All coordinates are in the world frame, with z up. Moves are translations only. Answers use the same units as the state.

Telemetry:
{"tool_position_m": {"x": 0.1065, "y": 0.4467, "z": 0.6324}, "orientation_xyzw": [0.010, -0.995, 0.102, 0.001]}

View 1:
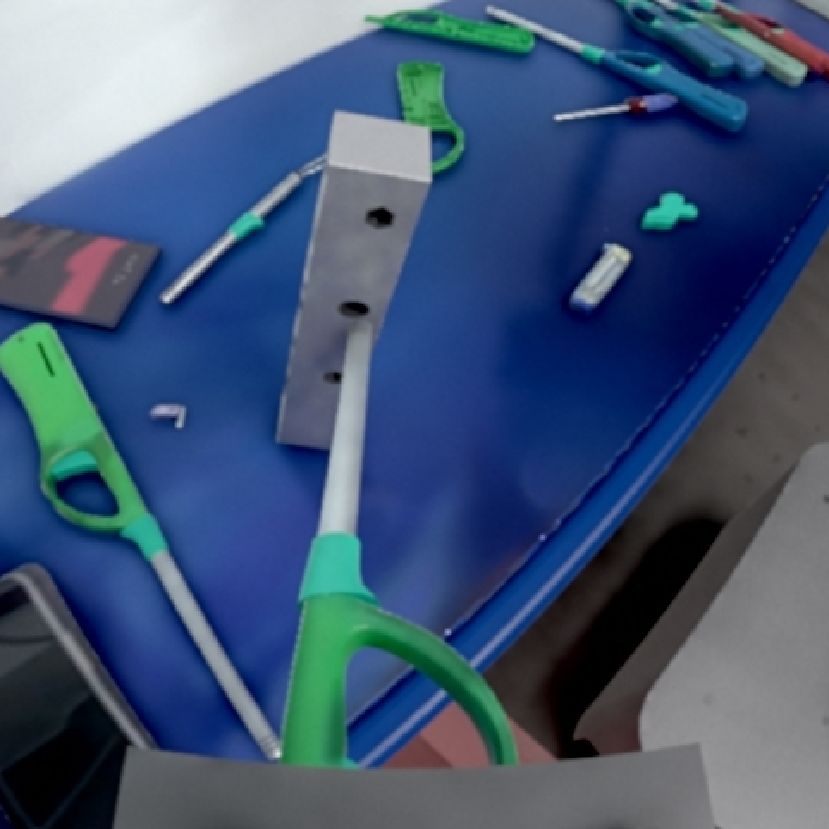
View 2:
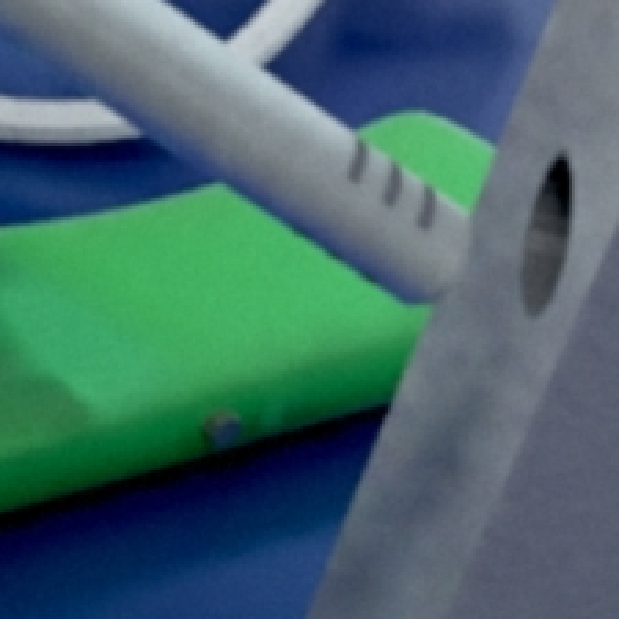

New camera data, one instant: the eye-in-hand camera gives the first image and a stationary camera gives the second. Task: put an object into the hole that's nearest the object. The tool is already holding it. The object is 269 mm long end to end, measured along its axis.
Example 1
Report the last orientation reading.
[0.010, -0.995, 0.102, 0.001]

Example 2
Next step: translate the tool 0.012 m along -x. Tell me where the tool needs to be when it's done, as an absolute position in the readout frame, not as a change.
{"x": 0.0945, "y": 0.4467, "z": 0.6324}
